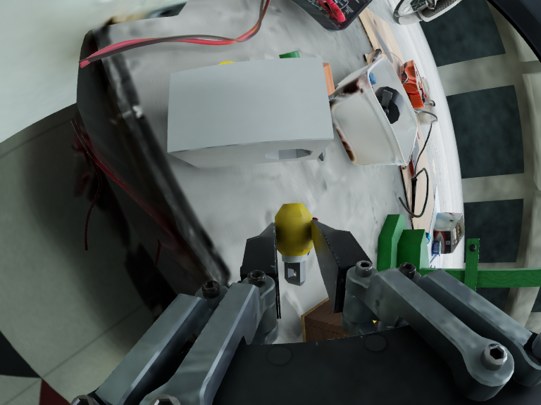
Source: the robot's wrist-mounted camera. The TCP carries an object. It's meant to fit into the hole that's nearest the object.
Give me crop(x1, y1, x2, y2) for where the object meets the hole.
crop(190, 110, 390, 310)
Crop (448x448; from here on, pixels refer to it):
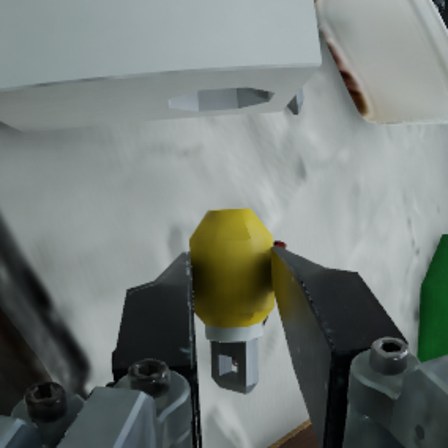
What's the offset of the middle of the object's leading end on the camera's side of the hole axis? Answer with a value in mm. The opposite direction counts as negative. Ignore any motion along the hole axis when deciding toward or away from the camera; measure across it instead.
-2.2
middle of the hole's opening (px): (220, 100)
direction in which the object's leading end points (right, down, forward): [-0.04, -1.00, -0.01]
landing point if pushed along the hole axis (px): (220, 102)
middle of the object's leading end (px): (229, 208)
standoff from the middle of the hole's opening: 26.5 mm
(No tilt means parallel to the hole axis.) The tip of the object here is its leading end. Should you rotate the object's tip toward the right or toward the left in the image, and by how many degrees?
Toward the left, 2°
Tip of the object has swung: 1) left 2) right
2
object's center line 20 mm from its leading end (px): (232, 289)
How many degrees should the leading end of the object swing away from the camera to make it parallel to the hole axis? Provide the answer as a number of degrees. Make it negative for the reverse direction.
1
